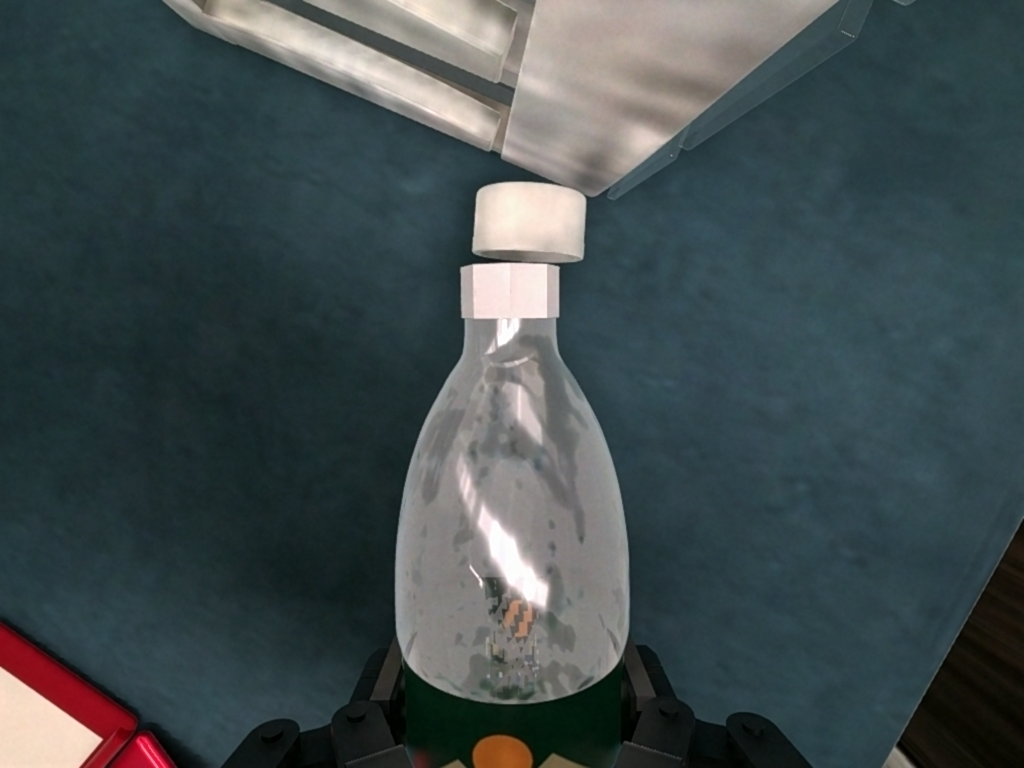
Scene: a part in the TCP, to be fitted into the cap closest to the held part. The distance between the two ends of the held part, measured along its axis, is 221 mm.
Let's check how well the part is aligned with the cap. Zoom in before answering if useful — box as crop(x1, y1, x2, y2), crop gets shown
crop(310, 130, 800, 620)
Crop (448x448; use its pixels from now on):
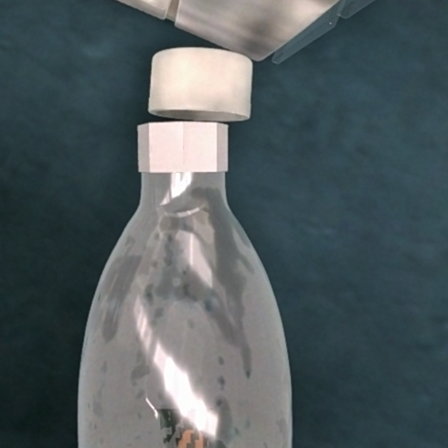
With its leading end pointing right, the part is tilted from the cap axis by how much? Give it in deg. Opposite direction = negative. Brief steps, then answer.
Leading end at (182, 125)
50 mm back along its center line: (183, 288)
If it were straight, that would be at (172, 289)
The difference has a component of 11.1 px right
At about 3.22 px/mm, that's 11.1 / 3.22 = 3.4 mm
Its back end leans asin(3.4 / 50) = 4° that way, so its leading end points left
Answer: -4
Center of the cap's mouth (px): (198, 115)
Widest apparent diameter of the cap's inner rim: 88 px
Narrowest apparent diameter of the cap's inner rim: 10 px
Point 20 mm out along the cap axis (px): (194, 178)
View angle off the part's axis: 86°
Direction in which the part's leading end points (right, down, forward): [-0.01, -0.99, -0.14]
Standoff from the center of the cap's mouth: 4.2 mm
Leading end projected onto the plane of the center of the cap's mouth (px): (183, 110)
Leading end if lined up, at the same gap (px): (198, 128)
